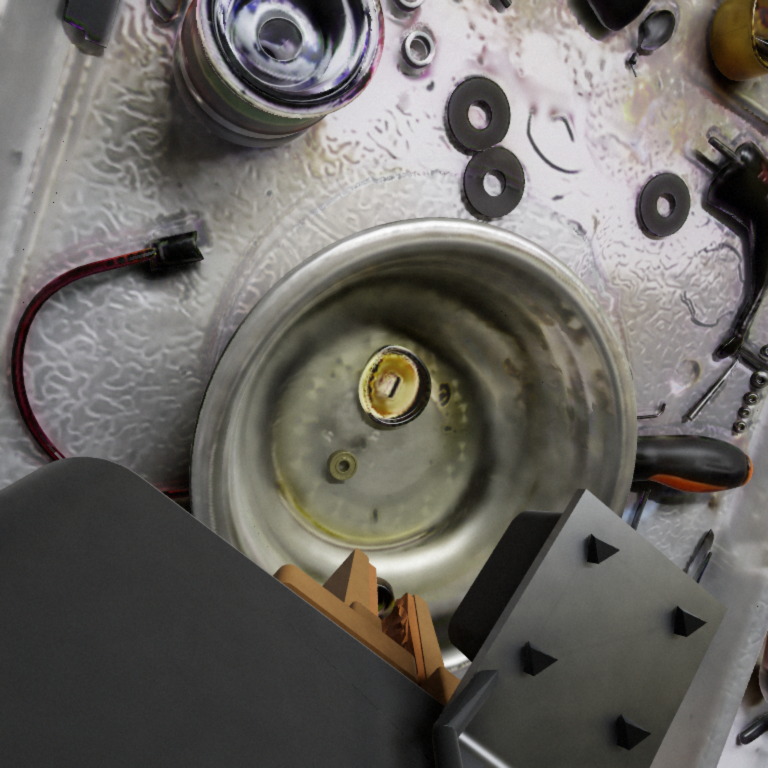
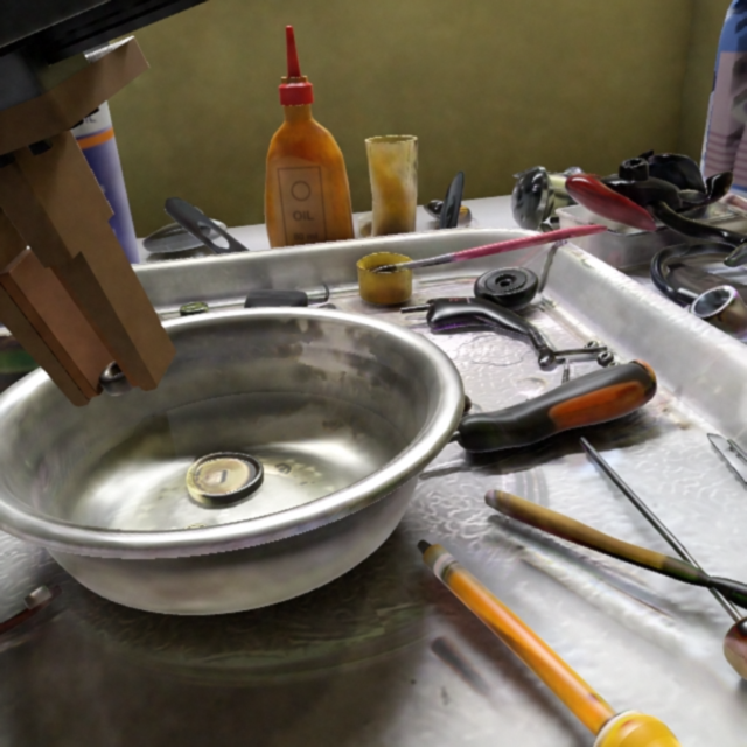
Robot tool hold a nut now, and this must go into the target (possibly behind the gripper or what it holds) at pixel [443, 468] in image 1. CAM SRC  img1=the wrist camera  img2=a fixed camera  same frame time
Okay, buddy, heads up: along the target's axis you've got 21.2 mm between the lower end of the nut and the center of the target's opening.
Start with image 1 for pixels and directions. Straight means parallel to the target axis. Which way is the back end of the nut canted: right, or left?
It's canted left.

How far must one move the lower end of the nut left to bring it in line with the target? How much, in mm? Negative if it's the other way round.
-29.1

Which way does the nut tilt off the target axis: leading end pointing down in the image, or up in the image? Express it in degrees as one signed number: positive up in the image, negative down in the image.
0.5

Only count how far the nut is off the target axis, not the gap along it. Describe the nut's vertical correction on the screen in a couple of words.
Move it up

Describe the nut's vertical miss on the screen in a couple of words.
Too far down

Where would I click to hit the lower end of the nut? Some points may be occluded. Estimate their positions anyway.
(373, 594)

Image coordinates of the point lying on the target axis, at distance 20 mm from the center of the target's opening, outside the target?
(475, 490)

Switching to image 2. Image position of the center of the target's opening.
(221, 390)

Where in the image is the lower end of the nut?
(127, 382)

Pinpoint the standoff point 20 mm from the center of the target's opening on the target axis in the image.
(210, 327)

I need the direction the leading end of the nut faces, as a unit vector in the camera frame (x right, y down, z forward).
[0.35, 0.75, 0.57]

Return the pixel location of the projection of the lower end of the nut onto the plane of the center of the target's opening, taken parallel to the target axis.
(145, 456)

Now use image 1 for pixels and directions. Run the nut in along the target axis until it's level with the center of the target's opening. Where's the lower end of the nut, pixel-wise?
(348, 559)

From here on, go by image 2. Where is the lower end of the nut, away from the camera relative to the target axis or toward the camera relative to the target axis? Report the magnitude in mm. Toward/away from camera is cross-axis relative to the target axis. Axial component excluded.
toward, 29.3 mm

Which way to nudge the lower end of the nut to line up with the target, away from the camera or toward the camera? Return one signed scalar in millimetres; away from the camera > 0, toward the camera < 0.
29.3
